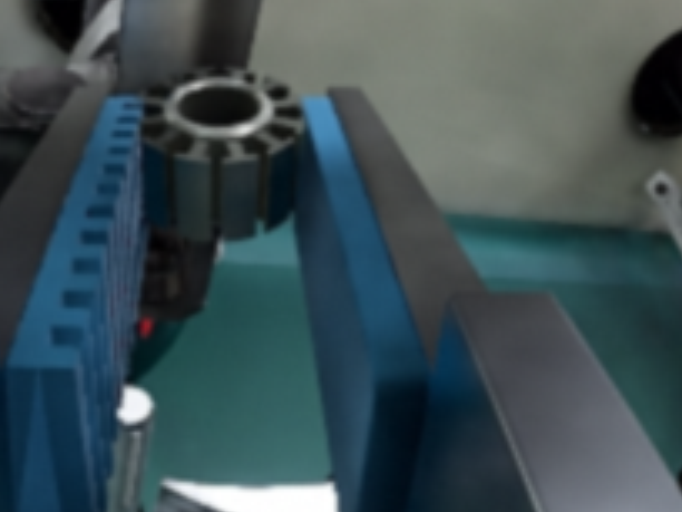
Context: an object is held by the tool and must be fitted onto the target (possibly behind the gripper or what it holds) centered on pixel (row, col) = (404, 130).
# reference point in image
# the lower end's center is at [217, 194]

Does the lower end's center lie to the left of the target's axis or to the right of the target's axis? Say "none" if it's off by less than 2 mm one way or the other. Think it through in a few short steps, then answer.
Lower end at [217, 194], target at [130, 404]
Gap along the axis ≈ 40.8 mm
Pushed straight on, it lands at [174, 402]
Its miss has a component of 43.0 px right
Scale that way ≈ 7.03 px/mm
Offset = 43.0 / 7.03 = 6.1 mm
So: right
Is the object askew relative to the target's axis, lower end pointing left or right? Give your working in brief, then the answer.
Lower end at [217, 194]
10 mm back along its center line: [218, 115]
If it were straight, that would be at [233, 121]
The difference has a component of 15.7 px left
At about 10.15 px/mm, that's 15.7 / 10.15 = 1.5 mm
Its upper end leans asin(1.5 / 10) = 9° that way, so its lower end points right
So: right
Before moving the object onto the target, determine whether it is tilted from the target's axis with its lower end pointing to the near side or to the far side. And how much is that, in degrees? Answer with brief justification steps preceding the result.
If it were straight, the object would be seen about 48° from end-on
It's seen about 52° from end-on
Its upper end leans 52 - 48 = 4° to the far side, so its lower end points to the near side
So: near side, 4 degrees
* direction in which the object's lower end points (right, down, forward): [0.00, 0.73, 0.68]
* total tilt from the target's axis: 10 degrees
